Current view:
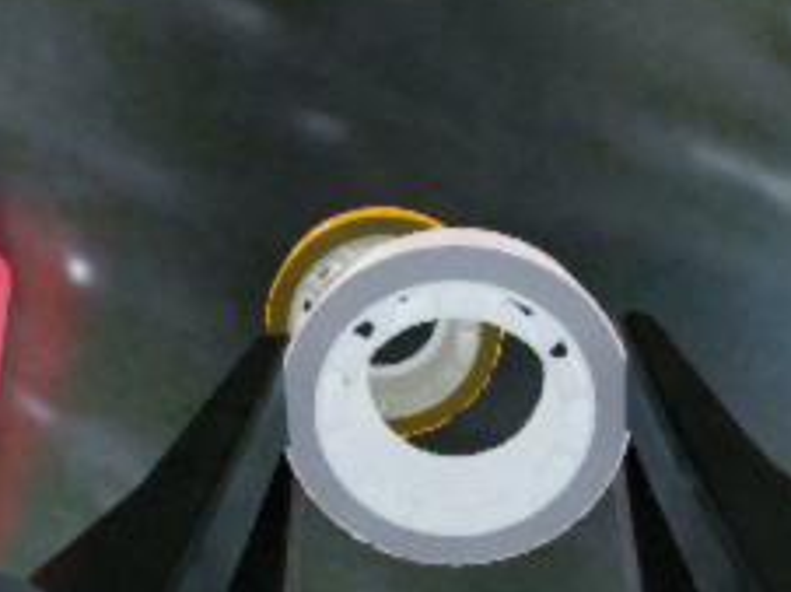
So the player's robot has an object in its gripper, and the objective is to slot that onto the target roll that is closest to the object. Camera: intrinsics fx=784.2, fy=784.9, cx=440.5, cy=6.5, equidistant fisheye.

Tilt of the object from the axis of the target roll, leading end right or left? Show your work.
Leading end at (456, 377)
10 mm back along its center line: (455, 398)
If it were straight, that would be at (466, 398)
The difference has a component of 10.7 px left
At about 7.63 px/mm, that's 10.7 / 7.63 = 1.4 mm
Its tail end leans asin(1.4 / 10) = 8° that way, so its leading end points right
=> Right
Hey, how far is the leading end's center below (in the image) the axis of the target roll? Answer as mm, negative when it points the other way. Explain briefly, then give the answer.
Leading end at (456, 377), target roll at (385, 329)
Gap along the axis ≈ 29.2 mm
Pushed straight on, it lands at (434, 330)
Its miss has a component of 1.4 px down in the image
Scale that way ≈ 5.32 px/mm
Offset = 1.4 / 5.32 = 0.3 mm
=> 0.3
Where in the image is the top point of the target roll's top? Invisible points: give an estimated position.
(384, 212)
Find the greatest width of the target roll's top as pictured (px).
238
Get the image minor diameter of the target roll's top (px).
225
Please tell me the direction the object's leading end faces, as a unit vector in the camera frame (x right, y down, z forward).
[0.03, 0.18, 0.98]
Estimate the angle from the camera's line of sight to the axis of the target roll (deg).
14
